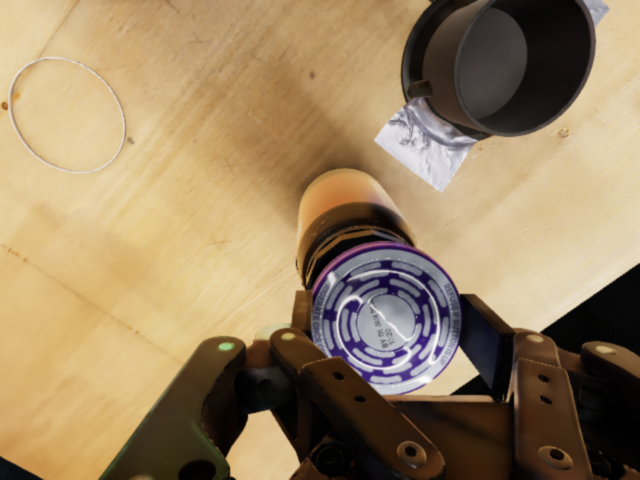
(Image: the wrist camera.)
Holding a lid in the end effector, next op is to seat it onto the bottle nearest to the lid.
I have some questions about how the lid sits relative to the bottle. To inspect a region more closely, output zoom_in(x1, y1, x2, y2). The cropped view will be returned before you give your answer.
zoom_in(270, 130, 560, 420)
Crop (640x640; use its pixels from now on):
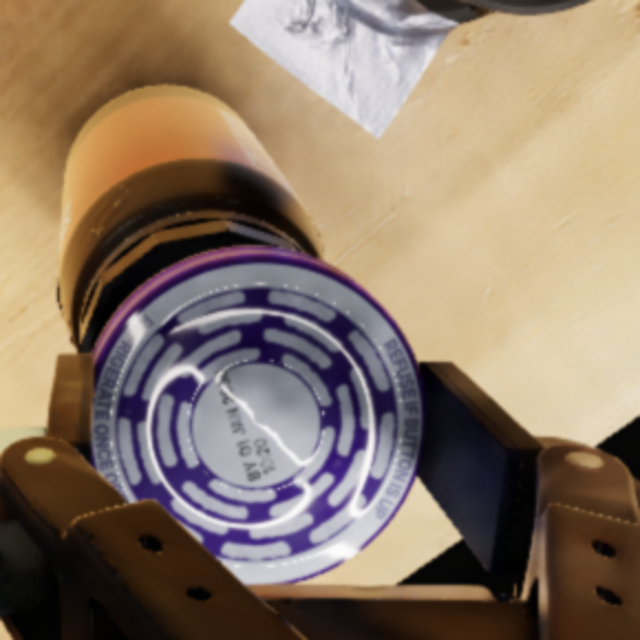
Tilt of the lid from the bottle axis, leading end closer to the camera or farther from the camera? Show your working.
If it were straight, the lid would be seen about 36° from end-on
It's seen about 21° from end-on
Its tail end leans 36 - 21 = 15° closer to the camera, so its leading end points farther from the camera
Answer: farther
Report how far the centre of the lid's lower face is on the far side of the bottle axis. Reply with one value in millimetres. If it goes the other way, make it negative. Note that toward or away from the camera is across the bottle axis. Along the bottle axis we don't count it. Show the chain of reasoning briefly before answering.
Leading end at (248, 412), bottle at (212, 352)
Gap along the axis ≈ 26.4 mm
Pushed straight on, it lands at (226, 346)
Its miss has a component of 1.7 px closer to the camera
Scale that way ≈ 3.81 px/mm
Offset = 1.7 / 3.81 = 0.4 mm
Answer: -0.4
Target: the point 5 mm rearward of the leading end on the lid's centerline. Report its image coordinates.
(252, 420)
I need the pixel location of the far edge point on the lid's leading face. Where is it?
(298, 562)
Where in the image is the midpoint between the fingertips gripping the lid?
(243, 389)
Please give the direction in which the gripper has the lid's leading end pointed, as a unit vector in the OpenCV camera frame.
[-0.02, -0.12, 0.99]
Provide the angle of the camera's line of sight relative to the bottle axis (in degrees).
31 deg
